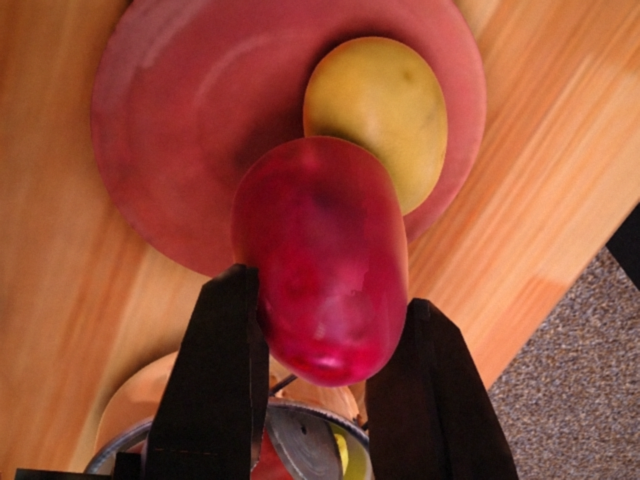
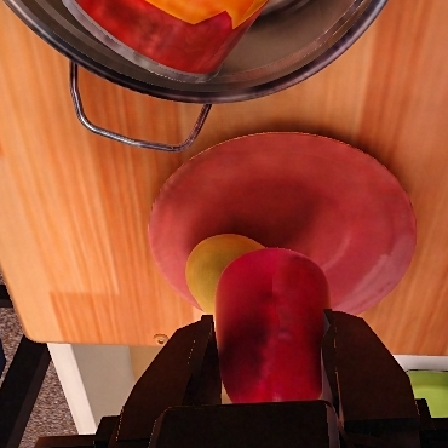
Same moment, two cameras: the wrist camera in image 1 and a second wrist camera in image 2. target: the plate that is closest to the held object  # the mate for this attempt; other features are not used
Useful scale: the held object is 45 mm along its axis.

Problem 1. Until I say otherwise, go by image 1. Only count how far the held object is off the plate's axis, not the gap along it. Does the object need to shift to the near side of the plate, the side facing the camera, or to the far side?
near
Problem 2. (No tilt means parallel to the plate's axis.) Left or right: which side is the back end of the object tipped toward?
Left
